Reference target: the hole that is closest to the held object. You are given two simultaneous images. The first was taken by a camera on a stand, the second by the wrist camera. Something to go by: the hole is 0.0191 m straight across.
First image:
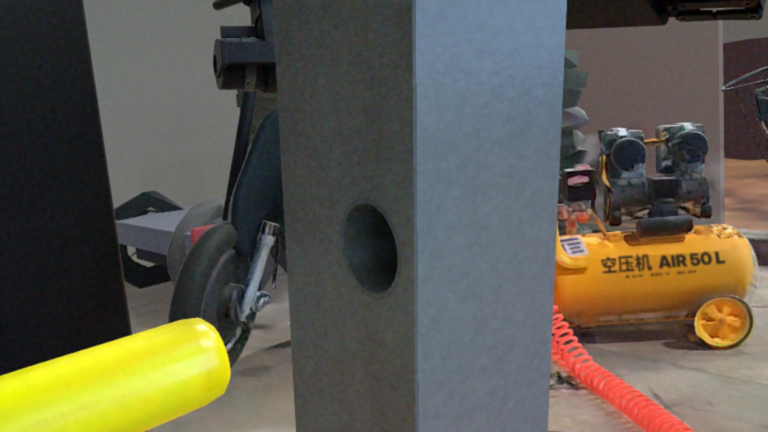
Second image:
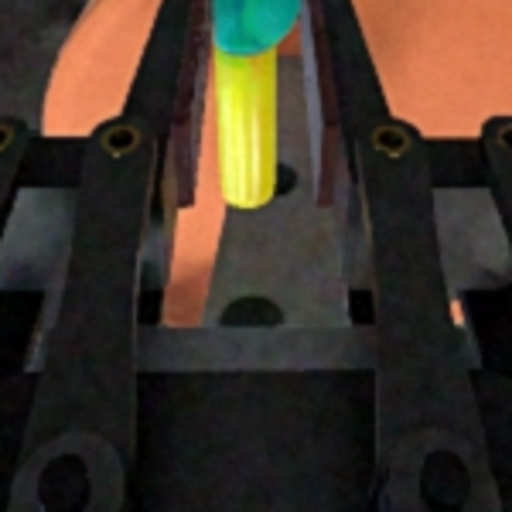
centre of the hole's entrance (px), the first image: [369, 248]
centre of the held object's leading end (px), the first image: [220, 352]
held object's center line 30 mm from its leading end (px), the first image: [40, 418]
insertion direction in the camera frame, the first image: [0.80, -0.16, 0.58]
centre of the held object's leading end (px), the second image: [248, 197]
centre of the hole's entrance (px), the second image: [251, 323]
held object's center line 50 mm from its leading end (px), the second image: [245, 40]
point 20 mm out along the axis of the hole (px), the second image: [249, 271]
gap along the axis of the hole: 34.6 mm
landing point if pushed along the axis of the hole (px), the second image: [251, 287]
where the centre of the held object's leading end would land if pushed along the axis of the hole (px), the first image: [374, 306]
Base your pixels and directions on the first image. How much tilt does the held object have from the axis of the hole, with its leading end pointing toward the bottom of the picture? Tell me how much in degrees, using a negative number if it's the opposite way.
-4
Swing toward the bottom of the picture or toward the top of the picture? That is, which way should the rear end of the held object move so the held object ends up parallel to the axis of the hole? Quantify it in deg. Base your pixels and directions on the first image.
up, 4°
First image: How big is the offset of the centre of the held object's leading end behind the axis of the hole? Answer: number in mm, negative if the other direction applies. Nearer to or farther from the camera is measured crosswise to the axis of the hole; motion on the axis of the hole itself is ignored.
3.5
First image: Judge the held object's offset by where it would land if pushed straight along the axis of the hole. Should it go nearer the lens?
Yes
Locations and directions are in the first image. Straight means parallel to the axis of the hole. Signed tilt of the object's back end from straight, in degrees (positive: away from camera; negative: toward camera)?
+2°
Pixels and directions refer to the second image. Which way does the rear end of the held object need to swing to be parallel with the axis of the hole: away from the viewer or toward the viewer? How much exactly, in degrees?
toward, 4°
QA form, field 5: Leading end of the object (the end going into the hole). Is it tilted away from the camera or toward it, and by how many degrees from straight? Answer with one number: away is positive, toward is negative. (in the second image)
-4°
